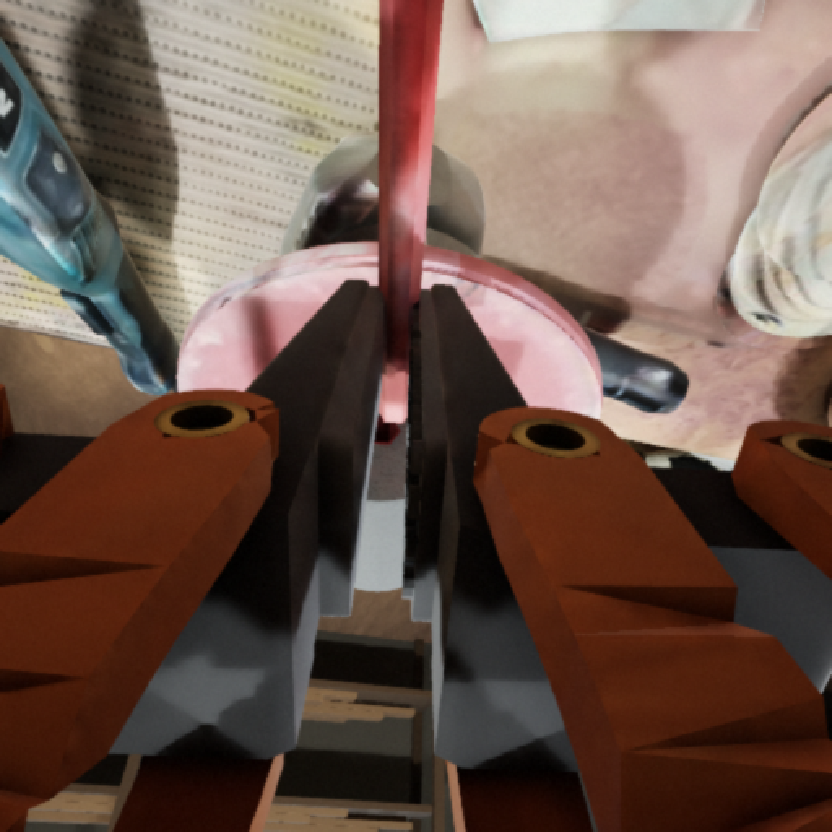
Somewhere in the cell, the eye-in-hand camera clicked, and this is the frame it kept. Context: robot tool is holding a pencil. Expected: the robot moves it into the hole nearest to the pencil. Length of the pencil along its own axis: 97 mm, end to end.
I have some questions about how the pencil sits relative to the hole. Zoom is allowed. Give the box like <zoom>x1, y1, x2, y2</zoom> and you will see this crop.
<zoom>270, 260, 510, 500</zoom>
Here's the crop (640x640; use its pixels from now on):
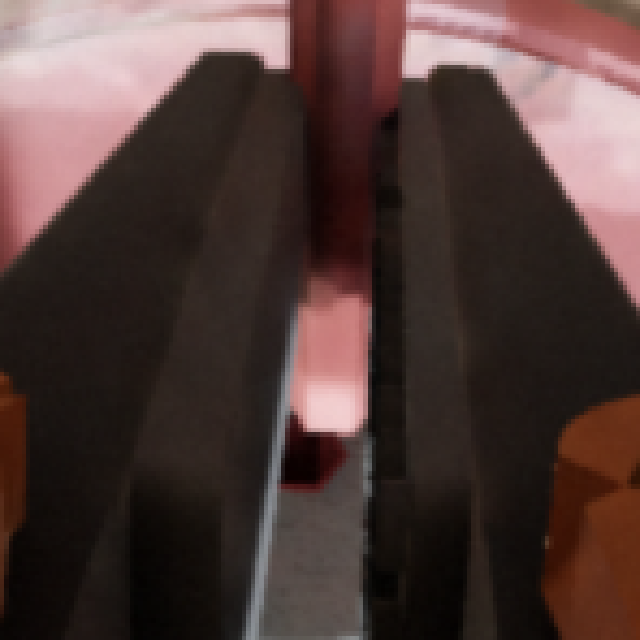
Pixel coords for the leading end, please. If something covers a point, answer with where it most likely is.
[331, 401]
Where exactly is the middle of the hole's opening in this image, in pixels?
[294, 452]
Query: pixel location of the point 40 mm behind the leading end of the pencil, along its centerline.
[347, 10]
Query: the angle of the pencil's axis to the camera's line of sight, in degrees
38.3 degrees
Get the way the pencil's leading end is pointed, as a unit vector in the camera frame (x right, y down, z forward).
[-0.05, 0.61, 0.79]
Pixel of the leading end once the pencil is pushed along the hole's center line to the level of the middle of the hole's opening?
[327, 486]
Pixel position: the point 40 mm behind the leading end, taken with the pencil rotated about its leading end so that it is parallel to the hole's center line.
[351, 7]
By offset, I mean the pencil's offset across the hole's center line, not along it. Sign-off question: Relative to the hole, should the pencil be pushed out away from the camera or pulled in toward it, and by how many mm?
Out away from the camera, 3.8 mm
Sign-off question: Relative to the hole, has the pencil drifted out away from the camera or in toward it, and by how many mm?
In toward the camera, 3.8 mm
